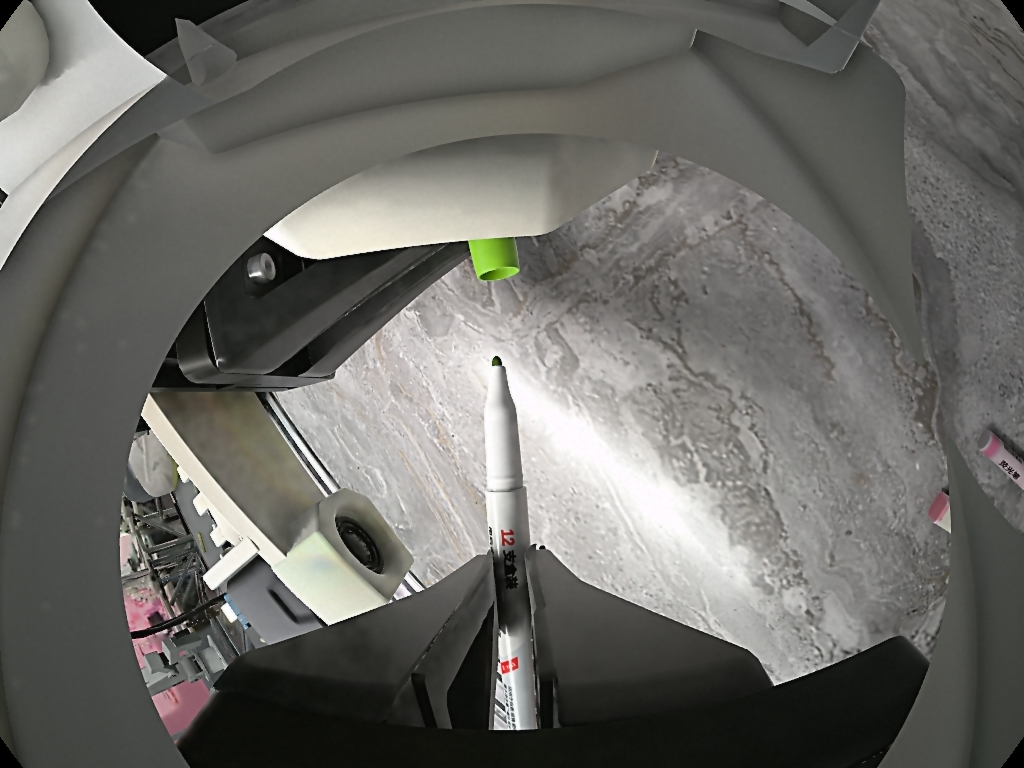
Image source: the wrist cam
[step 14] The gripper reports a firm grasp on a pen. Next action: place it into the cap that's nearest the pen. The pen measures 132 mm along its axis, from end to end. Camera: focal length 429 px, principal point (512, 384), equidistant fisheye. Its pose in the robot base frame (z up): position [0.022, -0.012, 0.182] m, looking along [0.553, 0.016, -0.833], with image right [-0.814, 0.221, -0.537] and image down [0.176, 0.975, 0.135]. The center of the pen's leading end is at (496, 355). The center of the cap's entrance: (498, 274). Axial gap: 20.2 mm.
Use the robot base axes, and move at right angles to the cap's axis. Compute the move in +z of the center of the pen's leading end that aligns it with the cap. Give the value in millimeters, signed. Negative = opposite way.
-2.8
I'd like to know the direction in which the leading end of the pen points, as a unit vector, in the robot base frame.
[-0.06, -0.98, -0.18]
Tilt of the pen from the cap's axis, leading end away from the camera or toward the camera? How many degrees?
Away, 4.4 degrees
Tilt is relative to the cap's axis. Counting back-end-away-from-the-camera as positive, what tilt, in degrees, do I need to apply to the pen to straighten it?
4.4 degrees
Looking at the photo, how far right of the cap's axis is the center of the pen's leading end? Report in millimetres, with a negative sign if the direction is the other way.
-4.6
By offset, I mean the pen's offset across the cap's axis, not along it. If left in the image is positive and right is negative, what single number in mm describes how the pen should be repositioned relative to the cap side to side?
-4.6 mm
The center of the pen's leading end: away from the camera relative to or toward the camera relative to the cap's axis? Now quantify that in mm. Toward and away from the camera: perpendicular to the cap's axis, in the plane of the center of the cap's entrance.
Toward, 0.3 mm
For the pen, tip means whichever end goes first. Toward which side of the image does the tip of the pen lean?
Right
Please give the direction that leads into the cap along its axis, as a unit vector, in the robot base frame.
[0.00, -1.00, -0.04]
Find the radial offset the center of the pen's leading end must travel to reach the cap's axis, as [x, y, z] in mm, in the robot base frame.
[-3.6, 0.1, -2.8]
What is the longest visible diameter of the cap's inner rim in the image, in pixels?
38 px
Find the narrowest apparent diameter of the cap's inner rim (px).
10 px
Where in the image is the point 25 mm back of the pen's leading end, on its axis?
(503, 458)
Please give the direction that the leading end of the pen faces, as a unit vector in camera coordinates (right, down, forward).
[-0.07, -0.99, 0.10]
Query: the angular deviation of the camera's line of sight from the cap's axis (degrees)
74.2 degrees
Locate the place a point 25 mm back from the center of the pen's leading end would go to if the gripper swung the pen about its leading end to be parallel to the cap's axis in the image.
(516, 455)
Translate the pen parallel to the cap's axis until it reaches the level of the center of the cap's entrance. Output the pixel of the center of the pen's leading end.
(480, 277)
